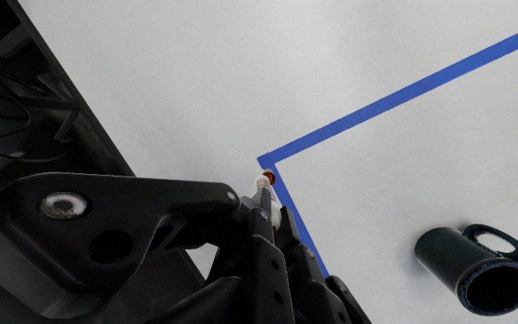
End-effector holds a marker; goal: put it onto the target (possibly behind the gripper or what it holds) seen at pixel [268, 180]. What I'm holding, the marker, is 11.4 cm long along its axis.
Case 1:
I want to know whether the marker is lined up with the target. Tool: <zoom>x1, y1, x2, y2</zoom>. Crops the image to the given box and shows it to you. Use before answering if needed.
<zoom>200, 130, 300, 230</zoom>
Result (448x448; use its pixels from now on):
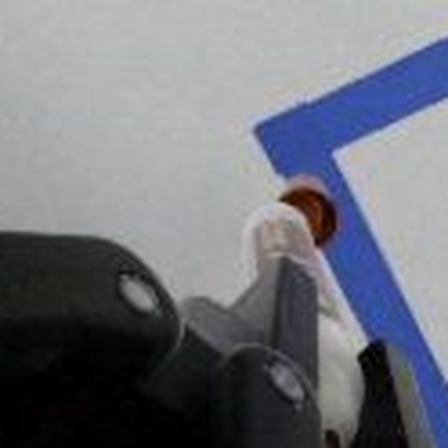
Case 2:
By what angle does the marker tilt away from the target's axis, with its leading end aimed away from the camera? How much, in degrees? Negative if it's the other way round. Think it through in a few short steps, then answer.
If it were straight, the marker would be seen about 19° from end-on
It's seen about 15° from end-on
Its tail end leans 19 - 15 = 4° towards the camera, so its leading end points away from the camera
=> 4
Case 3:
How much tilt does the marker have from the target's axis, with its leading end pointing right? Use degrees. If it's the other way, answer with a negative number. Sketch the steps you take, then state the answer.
Leading end at (275, 235)
10 mm back along its center line: (277, 245)
If it were straight, that would be at (274, 248)
The difference has a component of 3.3 px right
At about 3.95 px/mm, that's 3.3 / 3.95 = 0.8 mm
Its tail end leans asin(0.8 / 10) = 5° that way, so its leading end points left
=> -5
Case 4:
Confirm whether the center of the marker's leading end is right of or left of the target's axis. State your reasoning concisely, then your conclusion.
Leading end at (275, 235), target at (304, 226)
Gap along the axis ≈ 6.3 mm
Pushed straight on, it lands at (276, 227)
Its miss has a component of 28.1 px left
Scale that way ≈ 3.66 px/mm
Offset = 28.1 / 3.66 = 7.7 mm
=> left
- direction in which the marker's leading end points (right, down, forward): [-0.04, -0.14, 0.99]
